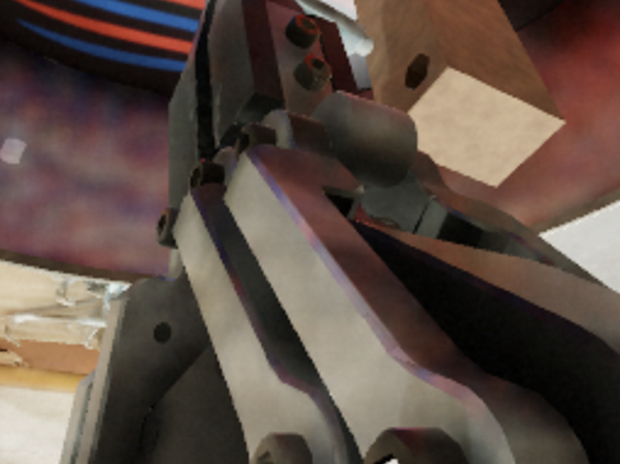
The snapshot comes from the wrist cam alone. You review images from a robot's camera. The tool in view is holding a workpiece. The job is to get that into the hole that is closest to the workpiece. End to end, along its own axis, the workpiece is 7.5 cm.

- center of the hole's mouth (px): [416, 71]
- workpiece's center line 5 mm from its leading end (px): [352, 38]
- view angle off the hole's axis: 60.3°
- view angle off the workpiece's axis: 72.9°
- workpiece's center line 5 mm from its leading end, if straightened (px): [352, 40]
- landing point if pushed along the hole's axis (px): [405, 64]
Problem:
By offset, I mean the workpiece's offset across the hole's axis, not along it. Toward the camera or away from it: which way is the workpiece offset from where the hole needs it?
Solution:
Away
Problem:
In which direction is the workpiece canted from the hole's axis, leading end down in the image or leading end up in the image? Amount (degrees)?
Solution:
down, 4.5°
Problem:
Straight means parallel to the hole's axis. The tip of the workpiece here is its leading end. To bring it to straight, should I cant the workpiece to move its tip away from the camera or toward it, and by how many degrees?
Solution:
Tip away from the camera, 7.9°
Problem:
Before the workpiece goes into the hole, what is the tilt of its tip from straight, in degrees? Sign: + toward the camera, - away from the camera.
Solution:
+7.9°
